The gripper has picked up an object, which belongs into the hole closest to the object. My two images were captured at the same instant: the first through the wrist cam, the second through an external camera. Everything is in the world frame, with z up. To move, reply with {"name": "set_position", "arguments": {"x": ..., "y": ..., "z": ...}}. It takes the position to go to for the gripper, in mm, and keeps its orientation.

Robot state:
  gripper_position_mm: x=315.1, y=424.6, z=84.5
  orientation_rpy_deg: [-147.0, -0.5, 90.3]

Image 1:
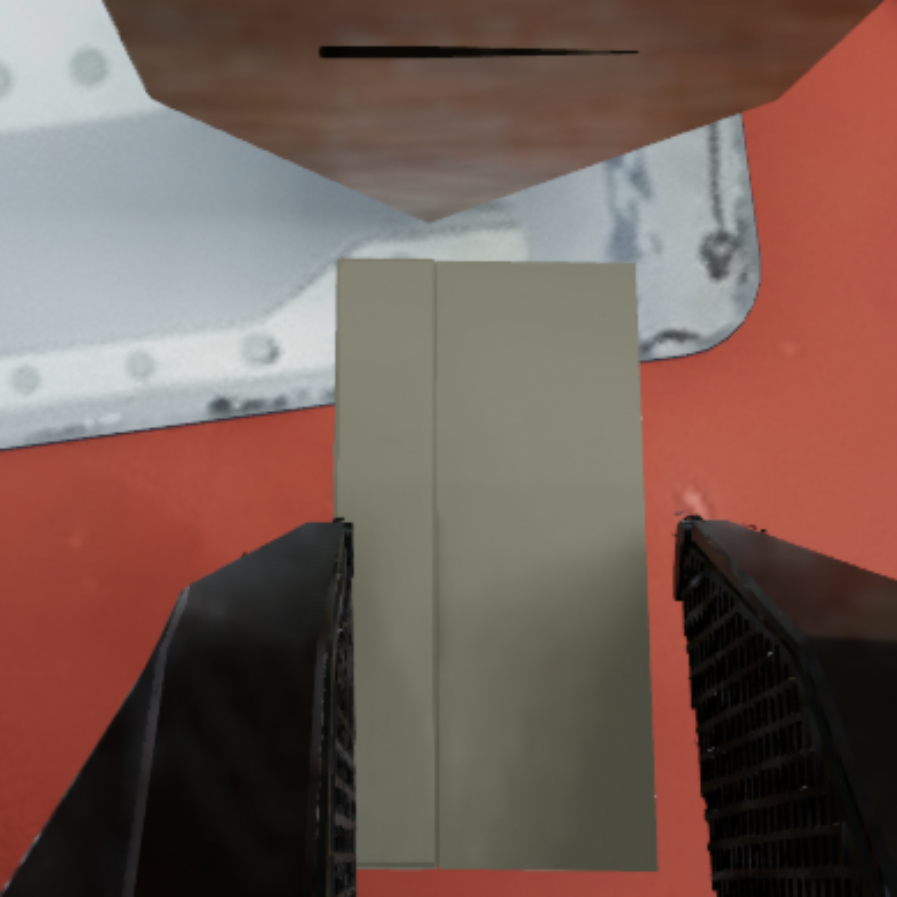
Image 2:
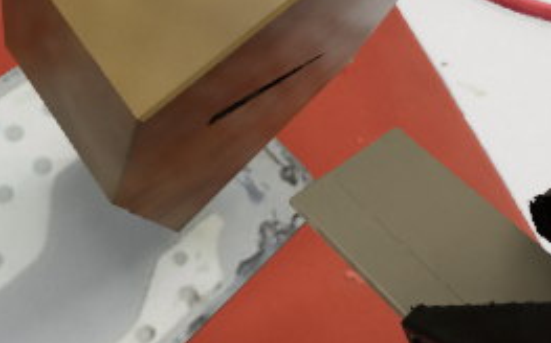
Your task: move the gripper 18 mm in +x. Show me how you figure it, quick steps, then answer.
Now at x=315.1, y=424.6, z=84.5
Move by x=18.0, y=0.0, z=0.0
x: 315.1 + 18.0 = 333.1
y: 424.6 + 0.0 = 424.6
z: 84.5 + 0.0 = 84.5
Final answer: {"name": "set_position", "arguments": {"x": 333.1, "y": 424.6, "z": 84.5}}
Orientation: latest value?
[-147.0, -0.5, 90.3]
